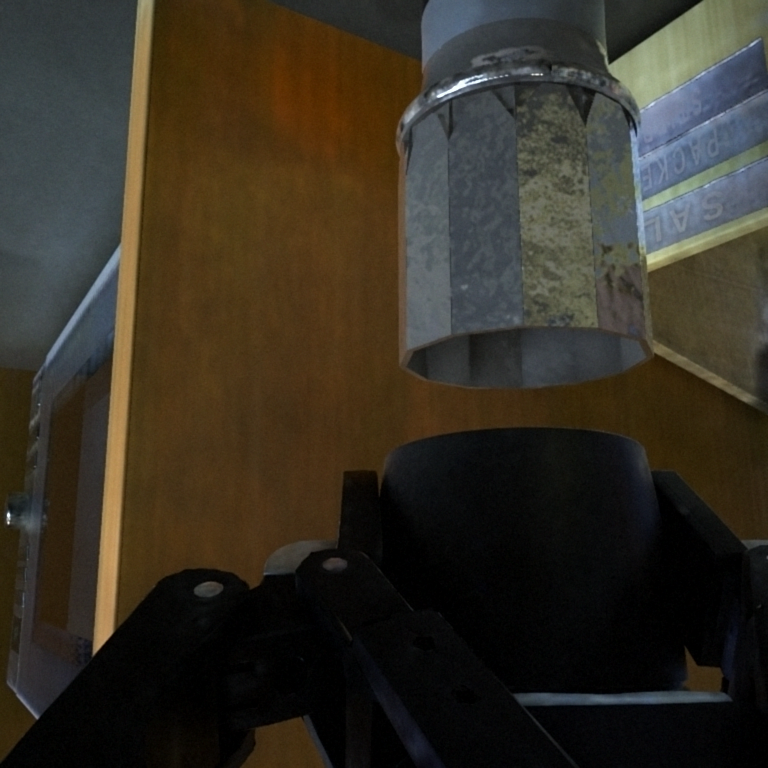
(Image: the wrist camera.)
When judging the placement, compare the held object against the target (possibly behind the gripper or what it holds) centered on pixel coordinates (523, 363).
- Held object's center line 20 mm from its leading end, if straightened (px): [516, 556]
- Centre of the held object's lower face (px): [511, 455]
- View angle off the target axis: 76°
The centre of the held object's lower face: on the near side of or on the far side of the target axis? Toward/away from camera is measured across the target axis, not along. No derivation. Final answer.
Far side
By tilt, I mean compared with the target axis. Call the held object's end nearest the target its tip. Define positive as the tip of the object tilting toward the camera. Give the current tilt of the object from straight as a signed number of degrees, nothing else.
-3
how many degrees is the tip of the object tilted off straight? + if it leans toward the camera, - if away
-3°
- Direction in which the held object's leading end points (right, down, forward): [-0.01, -0.96, 0.28]
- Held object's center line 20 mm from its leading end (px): [517, 556]
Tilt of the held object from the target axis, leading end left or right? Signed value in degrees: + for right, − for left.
-1
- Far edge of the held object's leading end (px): [513, 476]
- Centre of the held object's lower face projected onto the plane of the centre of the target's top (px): [507, 368]
